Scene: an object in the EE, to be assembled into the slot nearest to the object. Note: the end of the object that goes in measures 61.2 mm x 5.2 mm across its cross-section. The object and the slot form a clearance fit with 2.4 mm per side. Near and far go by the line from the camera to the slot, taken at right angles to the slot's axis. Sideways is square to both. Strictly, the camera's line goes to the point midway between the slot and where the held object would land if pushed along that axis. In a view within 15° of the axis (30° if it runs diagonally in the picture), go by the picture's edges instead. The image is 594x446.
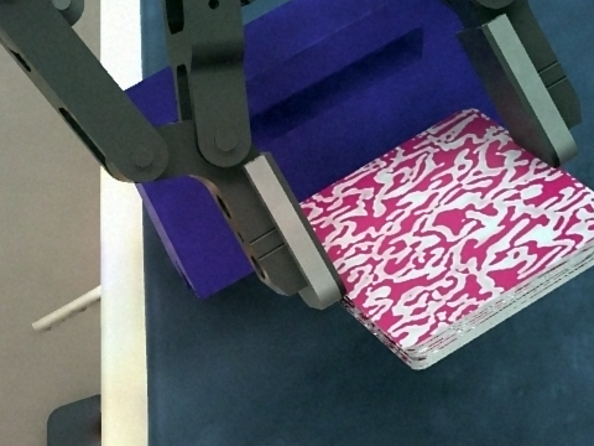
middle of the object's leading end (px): (368, 172)
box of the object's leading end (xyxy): [268, 107, 465, 237]
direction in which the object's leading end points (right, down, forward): [-0.34, -0.31, 0.89]
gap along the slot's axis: 32 mm
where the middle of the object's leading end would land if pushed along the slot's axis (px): (321, 112)
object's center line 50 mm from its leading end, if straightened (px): (450, 276)
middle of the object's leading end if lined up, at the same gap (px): (363, 158)

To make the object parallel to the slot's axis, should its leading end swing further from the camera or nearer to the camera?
nearer

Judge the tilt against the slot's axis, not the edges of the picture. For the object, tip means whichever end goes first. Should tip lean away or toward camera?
toward

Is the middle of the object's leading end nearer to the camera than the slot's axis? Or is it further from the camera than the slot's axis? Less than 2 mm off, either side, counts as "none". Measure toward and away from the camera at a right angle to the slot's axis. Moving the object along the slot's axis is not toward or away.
further

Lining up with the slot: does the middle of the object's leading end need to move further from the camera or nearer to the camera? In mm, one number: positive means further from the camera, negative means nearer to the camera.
-4

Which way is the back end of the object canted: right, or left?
It's canted right.

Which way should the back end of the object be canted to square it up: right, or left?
It should be canted left.

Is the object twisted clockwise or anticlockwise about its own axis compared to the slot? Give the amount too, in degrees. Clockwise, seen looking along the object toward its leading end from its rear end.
0°
